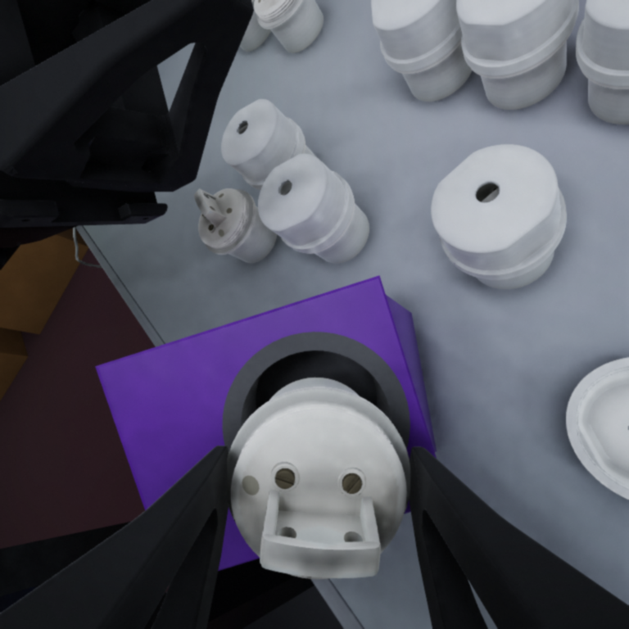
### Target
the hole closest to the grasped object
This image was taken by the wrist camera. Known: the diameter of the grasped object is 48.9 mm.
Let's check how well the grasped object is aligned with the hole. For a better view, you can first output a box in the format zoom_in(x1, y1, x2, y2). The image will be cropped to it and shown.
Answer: zoom_in(140, 320, 440, 620)
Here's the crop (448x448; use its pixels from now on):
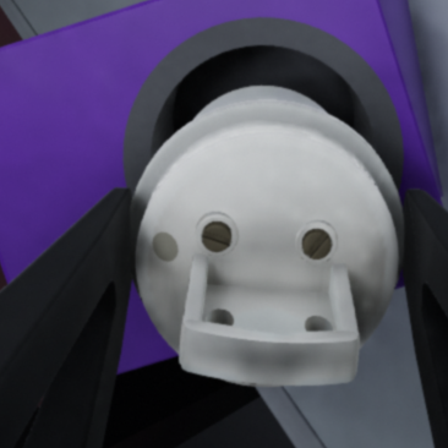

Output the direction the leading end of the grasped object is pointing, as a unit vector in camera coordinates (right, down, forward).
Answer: [-0.01, -0.07, 1.00]

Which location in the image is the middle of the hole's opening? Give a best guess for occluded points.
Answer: (263, 157)

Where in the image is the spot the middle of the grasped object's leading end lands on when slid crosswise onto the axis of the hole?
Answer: (263, 158)

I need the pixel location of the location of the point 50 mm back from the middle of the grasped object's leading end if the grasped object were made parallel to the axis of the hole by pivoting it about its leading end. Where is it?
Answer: (261, 290)

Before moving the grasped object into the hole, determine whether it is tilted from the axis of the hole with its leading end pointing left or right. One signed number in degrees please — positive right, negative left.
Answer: -1

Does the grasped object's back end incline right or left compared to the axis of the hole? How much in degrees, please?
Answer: right, 1°

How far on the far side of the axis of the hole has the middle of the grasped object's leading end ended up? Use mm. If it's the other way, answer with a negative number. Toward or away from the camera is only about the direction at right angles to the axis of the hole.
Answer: 3

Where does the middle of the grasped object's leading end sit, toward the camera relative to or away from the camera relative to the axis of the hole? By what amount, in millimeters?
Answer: away, 3 mm

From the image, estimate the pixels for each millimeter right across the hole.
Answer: 4.3

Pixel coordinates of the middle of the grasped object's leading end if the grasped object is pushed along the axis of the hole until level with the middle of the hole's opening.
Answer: (262, 168)

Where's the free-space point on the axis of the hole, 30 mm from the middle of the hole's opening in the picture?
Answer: (262, 211)

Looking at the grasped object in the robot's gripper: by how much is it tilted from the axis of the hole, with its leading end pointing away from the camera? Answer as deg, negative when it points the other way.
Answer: -1

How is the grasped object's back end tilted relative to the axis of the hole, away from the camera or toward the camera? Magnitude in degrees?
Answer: away, 1°

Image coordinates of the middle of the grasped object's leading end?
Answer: (262, 170)

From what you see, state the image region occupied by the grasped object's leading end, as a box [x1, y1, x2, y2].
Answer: [175, 84, 349, 253]

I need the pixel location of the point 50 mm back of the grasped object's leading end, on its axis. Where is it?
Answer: (269, 299)

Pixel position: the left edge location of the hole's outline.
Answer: (150, 155)

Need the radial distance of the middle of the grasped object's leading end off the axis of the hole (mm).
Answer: 3 mm
